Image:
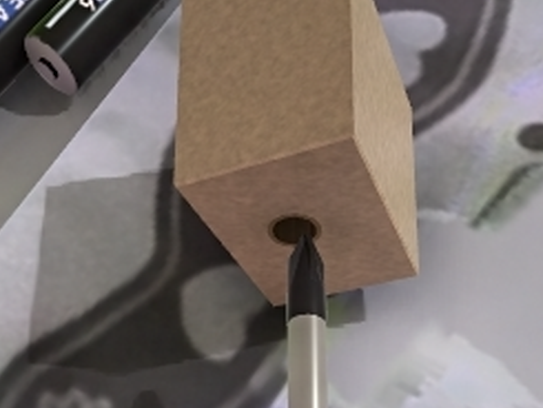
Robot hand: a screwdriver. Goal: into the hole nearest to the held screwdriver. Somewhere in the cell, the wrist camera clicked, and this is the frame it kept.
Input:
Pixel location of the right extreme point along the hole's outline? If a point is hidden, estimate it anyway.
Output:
x=316, y=231
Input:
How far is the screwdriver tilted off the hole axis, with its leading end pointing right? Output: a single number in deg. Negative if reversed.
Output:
-0.2
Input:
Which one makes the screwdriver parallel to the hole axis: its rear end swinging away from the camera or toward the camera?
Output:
away
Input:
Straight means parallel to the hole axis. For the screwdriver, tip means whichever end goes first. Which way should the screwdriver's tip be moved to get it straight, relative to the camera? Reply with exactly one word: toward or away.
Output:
toward
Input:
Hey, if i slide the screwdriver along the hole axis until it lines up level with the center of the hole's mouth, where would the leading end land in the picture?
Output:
x=305, y=198
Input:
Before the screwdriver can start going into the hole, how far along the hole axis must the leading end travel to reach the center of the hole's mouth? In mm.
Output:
7 mm
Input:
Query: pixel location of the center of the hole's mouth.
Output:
x=294, y=231
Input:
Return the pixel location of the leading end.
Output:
x=305, y=236
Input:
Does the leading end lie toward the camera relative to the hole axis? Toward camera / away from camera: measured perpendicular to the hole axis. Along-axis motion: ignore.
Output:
yes
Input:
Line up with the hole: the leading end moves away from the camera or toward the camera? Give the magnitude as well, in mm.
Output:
9 mm away
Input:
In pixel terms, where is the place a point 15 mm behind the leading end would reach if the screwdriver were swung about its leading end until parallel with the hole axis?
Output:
x=306, y=317
